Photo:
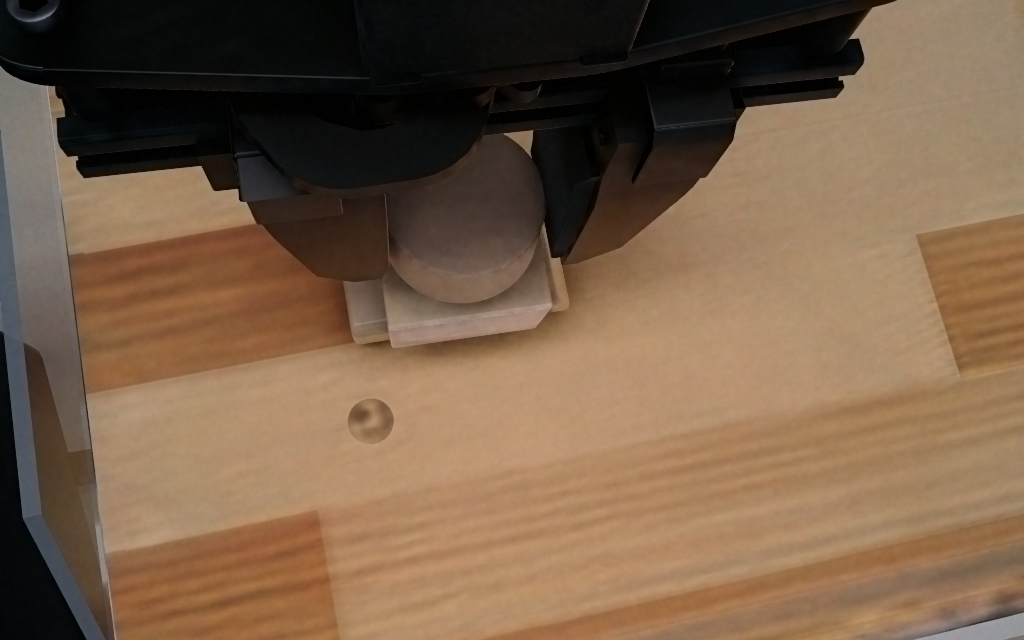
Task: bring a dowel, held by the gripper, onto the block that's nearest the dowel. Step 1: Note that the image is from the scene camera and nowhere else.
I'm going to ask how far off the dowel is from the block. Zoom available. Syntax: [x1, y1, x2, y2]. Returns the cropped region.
[320, 130, 620, 430]
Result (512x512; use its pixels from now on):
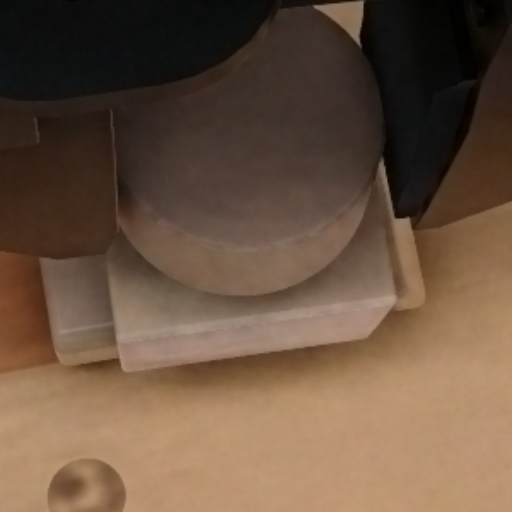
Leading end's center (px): (238, 171)
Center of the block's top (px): (237, 186)
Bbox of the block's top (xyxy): [77, 36, 400, 344]
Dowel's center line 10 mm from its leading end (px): (242, 133)
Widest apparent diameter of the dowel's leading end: 265 px
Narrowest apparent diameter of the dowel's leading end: 245 px
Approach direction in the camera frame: [-0.07, 0.23, 0.97]
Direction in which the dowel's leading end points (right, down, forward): [-0.09, 0.28, 0.96]
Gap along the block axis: 3 mm
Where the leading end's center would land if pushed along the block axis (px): (237, 180)
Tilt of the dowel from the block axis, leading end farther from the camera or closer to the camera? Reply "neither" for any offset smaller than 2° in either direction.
Closer
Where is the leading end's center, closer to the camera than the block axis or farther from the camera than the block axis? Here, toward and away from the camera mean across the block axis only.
Farther
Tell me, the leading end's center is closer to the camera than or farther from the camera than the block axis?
Farther
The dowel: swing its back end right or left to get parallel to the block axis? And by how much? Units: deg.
1° left
